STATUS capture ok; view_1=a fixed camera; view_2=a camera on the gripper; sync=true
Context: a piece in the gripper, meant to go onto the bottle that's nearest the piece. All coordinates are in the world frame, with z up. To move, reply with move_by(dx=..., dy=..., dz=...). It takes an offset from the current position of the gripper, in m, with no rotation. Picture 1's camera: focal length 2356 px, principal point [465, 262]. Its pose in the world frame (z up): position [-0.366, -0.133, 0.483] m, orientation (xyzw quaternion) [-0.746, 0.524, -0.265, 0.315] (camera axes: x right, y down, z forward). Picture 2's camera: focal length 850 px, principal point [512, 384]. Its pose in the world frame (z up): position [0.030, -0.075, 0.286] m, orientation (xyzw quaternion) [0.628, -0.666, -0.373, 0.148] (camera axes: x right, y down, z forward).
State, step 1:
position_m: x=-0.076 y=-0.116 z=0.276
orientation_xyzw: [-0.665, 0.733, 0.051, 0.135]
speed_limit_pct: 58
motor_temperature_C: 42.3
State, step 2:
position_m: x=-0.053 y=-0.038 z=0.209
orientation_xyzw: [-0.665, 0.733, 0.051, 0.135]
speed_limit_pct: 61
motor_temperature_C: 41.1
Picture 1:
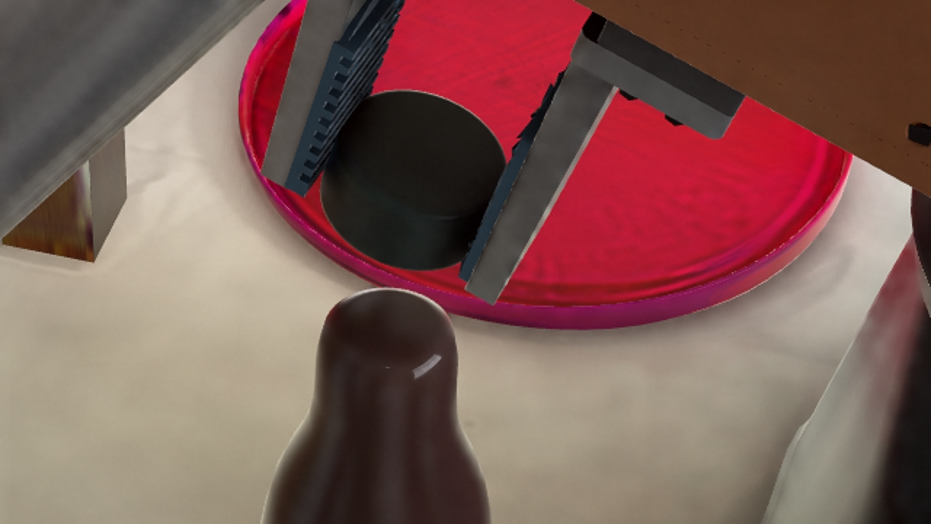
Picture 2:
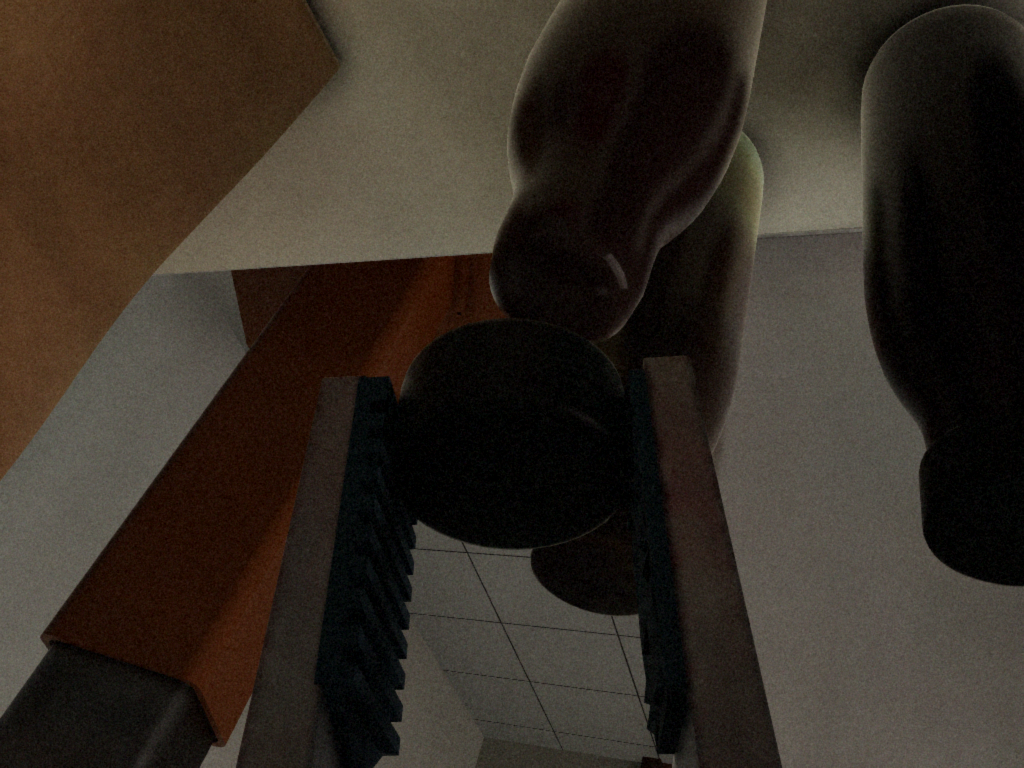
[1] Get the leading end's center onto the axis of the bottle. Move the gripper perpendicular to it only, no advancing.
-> move_by(dx=-0.003, dy=0.001, dz=0.000)
